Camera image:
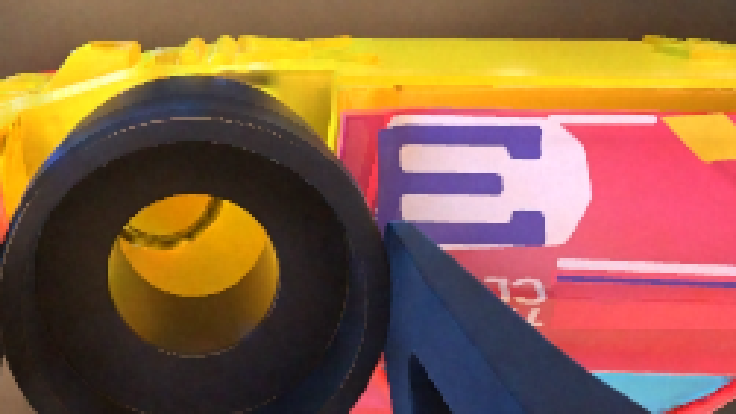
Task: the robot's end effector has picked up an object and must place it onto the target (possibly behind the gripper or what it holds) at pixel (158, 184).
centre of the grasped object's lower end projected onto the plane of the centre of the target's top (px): [194, 215]
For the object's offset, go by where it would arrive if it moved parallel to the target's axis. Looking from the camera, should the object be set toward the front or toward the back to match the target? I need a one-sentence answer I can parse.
It should be set toward the front.
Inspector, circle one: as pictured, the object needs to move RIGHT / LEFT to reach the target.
Left
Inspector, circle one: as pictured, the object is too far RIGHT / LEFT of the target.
Right
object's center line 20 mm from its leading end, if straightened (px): [182, 274]
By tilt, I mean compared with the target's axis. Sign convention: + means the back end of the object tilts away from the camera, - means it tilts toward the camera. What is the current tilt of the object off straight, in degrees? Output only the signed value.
+6
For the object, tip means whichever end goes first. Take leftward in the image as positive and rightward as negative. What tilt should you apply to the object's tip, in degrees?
-6°
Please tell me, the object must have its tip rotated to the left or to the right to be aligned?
To the right.
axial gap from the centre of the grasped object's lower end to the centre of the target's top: 4.3 mm
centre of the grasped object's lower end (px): [192, 224]
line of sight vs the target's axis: 15°
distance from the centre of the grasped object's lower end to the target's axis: 7.1 mm
